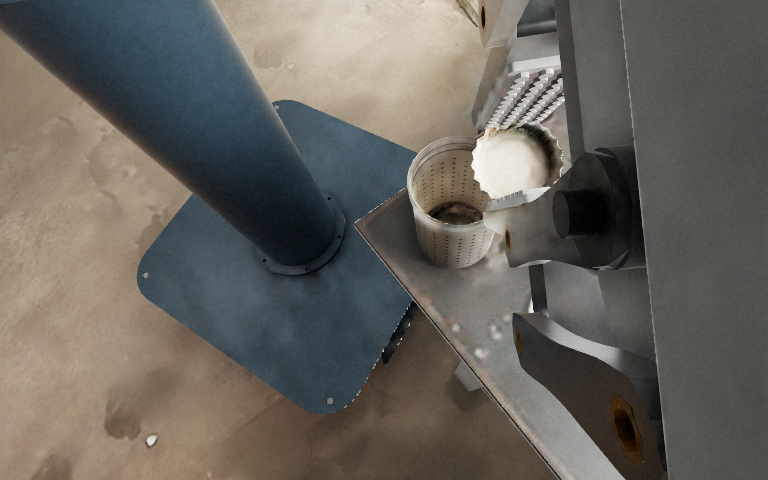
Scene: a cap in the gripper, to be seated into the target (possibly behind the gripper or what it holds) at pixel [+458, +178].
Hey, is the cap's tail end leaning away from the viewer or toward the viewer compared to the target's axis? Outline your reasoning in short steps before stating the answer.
Bottom at (513, 164)
10 mm back along its center line: (519, 159)
If it were straight, that would be at (518, 147)
The difference has a component of 10.5 px toward the viewer
At about 2.68 px/mm, that's 10.5 / 2.68 = 3.9 mm
Its tail end leans asin(3.9 / 10) = 23° that way, so its bottom points away from the viewer
Answer: toward

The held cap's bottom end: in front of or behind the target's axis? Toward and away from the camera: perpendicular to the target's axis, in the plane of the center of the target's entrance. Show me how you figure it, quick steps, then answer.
Bottom at (513, 164), target at (458, 178)
Gap along the axis ≈ 7.7 mm
Pushed straight in, it lands at (509, 175)
Its miss has a component of 11.1 px away from the viewer
Scale that way ≈ 2.42 px/mm
Offset = 11.1 / 2.42 = 4.6 mm
Answer: behind

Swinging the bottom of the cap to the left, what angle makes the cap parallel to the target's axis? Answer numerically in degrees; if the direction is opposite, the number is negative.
-6
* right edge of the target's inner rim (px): (510, 187)
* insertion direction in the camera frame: [0.13, 0.37, 0.92]
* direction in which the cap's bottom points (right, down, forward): [0.11, -0.04, 0.99]
